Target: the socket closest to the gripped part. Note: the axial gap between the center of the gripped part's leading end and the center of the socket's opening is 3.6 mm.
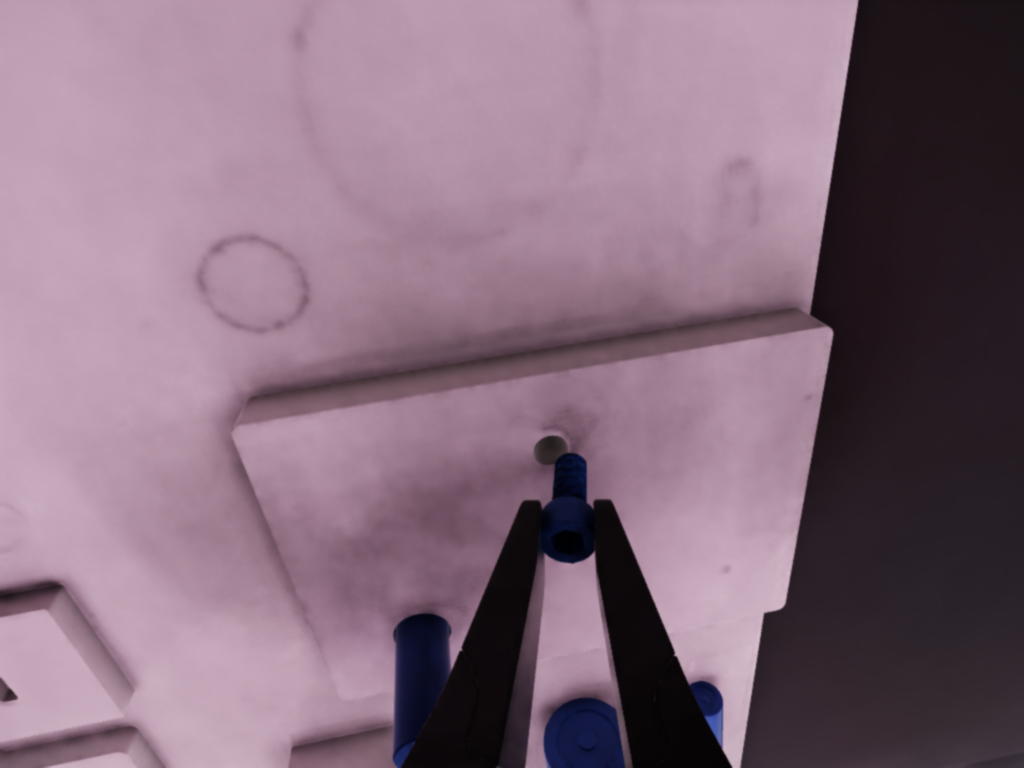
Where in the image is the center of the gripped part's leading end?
(570, 464)
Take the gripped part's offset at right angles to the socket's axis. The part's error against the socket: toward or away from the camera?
Away
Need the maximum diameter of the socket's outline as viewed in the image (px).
35 px
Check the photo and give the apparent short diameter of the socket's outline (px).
28 px
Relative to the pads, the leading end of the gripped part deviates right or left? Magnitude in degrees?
right, 1°
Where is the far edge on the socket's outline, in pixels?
(555, 463)
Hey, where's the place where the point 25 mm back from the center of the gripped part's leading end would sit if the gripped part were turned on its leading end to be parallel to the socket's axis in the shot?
(597, 531)
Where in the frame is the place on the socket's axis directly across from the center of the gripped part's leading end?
(553, 458)
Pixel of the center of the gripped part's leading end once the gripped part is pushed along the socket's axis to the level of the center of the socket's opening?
(567, 456)
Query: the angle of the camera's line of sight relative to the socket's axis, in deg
37°
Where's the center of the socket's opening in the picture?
(550, 450)
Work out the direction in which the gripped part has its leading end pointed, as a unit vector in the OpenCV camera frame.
[0.11, -0.48, 0.87]
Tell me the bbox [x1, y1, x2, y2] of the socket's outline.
[534, 436, 567, 464]
